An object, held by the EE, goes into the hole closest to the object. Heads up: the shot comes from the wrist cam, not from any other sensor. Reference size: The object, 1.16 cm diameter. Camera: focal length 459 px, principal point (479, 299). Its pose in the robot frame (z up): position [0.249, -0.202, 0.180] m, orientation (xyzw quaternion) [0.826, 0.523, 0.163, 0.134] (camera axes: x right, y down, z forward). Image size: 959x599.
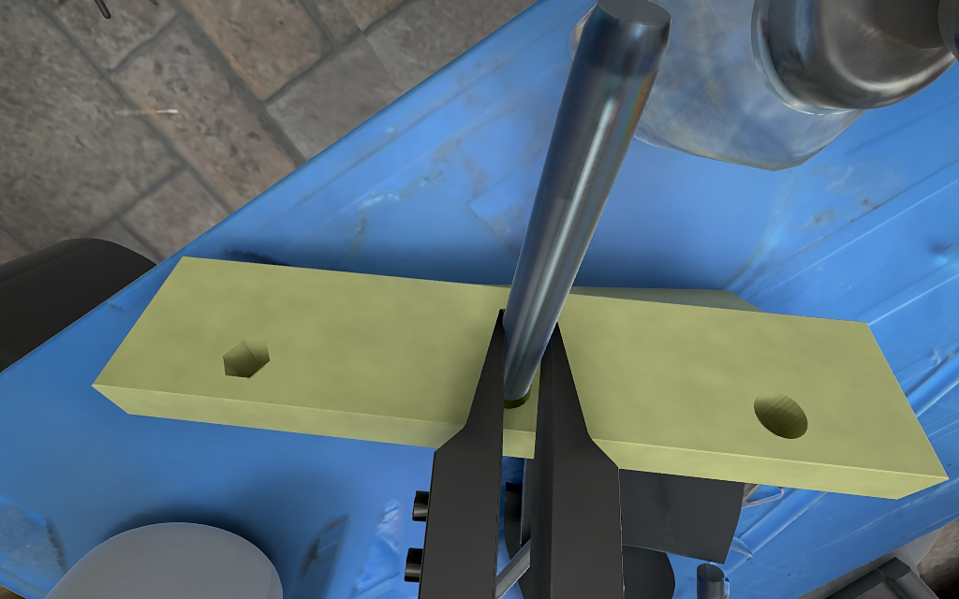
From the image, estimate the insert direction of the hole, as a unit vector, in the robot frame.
[0.82, -0.33, -0.47]
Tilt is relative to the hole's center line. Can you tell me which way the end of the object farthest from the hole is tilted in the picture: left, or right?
Right
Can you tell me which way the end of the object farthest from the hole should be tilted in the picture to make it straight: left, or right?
Left
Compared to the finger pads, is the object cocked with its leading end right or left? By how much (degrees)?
1° left
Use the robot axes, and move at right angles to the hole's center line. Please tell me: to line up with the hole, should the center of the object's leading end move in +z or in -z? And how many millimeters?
0.5 mm -z
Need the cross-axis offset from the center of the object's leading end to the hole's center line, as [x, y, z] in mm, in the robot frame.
[-0.2, 0.1, -0.5]
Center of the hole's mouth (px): (507, 385)
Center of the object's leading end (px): (508, 380)
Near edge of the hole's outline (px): (503, 408)
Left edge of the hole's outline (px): (482, 381)
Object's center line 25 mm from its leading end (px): (526, 328)
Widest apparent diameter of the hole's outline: 50 px
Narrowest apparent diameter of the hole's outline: 44 px
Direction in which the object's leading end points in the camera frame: [-0.11, 0.62, 0.78]
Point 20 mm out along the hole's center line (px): (513, 346)
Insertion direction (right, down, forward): [-0.03, 0.63, 0.78]
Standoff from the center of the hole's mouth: 3.8 mm
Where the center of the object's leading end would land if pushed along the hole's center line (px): (507, 387)
